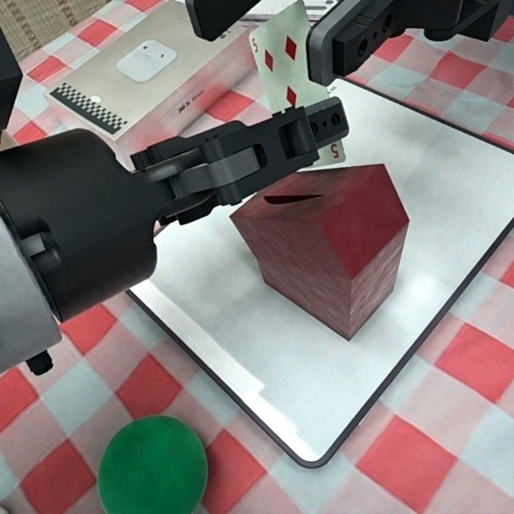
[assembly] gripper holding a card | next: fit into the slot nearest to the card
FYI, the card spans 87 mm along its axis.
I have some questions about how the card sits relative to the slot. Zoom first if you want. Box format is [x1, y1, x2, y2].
[180, 0, 440, 260]
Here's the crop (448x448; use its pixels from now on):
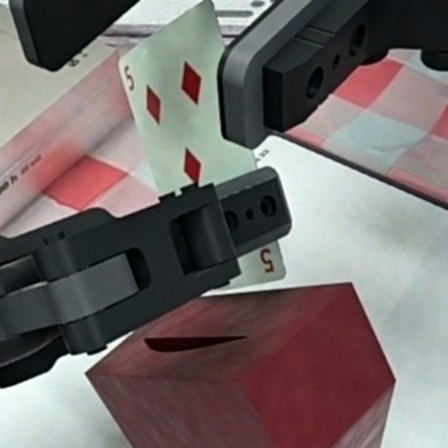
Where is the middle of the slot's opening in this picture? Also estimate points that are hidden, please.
[182, 344]
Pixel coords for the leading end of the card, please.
[231, 288]
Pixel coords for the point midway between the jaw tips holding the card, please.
[209, 222]
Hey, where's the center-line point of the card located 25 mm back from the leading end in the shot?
[211, 219]
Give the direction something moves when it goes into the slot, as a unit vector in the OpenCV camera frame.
[0.50, 0.77, 0.40]
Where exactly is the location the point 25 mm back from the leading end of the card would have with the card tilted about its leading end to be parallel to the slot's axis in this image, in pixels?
[198, 226]
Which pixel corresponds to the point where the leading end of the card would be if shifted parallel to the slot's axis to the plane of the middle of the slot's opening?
[236, 297]
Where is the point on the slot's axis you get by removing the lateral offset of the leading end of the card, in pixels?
[177, 335]
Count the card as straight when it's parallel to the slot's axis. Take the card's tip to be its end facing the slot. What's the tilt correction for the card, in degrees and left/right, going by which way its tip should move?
11.8° right
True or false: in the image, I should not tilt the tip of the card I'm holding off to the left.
True
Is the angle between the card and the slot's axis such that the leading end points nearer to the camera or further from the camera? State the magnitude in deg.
9.6° nearer
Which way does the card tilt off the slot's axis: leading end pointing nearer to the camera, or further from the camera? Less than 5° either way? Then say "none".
nearer
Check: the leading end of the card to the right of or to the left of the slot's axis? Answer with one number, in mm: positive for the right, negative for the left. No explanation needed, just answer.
+24.2
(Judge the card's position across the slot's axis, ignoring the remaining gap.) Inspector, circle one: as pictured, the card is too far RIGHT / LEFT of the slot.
Right
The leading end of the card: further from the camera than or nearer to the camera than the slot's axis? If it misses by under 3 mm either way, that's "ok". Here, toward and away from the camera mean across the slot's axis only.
further
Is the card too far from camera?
Yes
